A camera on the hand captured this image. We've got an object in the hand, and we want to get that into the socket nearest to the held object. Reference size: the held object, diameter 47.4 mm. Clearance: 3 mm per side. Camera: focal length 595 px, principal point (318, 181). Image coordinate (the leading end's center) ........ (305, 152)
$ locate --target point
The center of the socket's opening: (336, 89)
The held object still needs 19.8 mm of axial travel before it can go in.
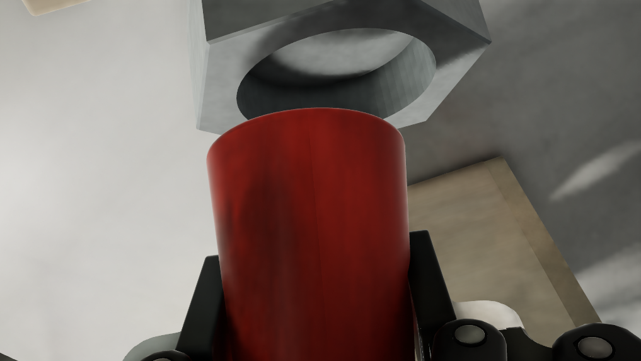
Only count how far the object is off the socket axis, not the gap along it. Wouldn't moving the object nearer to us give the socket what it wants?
No
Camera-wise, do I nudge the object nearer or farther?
farther
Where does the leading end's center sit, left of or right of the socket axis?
left
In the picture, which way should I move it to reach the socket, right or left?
right
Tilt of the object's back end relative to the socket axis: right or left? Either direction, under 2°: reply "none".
left
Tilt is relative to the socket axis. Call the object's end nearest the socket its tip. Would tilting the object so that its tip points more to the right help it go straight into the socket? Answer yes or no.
no
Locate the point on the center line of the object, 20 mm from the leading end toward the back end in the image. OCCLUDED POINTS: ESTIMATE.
(312, 231)
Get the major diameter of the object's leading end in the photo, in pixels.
197 px
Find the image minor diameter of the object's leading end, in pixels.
81 px
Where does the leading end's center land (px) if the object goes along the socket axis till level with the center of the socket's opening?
(293, 81)
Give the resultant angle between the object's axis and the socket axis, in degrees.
4.4°
